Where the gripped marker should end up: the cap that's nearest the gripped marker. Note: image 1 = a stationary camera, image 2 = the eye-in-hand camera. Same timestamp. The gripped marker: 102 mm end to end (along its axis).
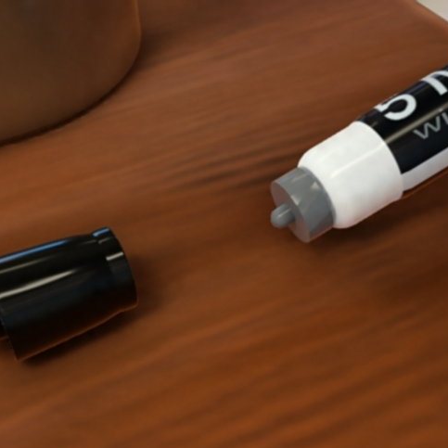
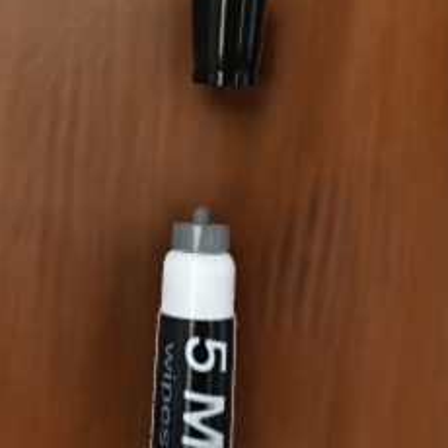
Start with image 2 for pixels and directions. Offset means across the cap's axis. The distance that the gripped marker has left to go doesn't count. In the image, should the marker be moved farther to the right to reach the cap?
Yes

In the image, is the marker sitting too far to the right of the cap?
No

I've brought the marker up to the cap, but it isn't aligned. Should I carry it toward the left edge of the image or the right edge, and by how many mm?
The right edge, 3.2 mm

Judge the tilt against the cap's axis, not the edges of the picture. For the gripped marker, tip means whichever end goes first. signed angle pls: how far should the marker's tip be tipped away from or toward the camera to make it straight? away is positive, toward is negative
-13°

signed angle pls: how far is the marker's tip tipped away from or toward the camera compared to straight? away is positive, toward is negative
+13°
